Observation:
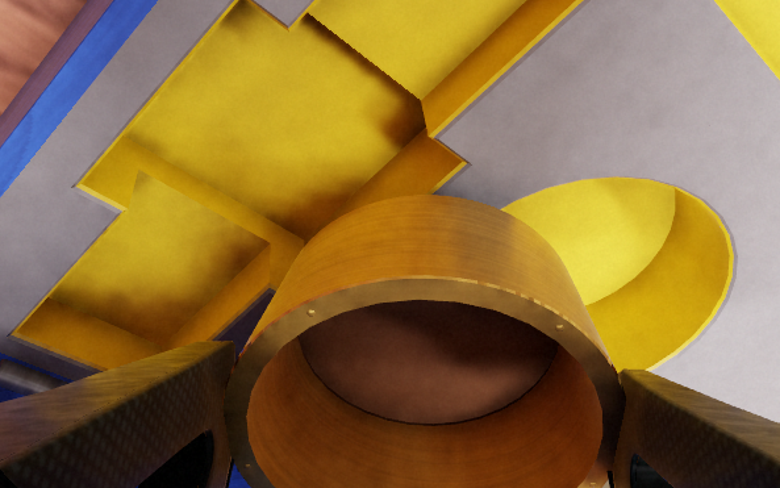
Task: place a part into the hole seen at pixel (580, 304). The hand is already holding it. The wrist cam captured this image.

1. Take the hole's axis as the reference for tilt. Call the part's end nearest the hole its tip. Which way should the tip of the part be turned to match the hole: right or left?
Left

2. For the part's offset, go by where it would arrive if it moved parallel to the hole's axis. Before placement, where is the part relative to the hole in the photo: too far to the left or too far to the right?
It's too far to the left.

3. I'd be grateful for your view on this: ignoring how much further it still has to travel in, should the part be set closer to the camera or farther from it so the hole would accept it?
farther

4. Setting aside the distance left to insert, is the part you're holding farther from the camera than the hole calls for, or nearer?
Nearer

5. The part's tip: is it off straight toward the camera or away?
Away, by 9.2°.
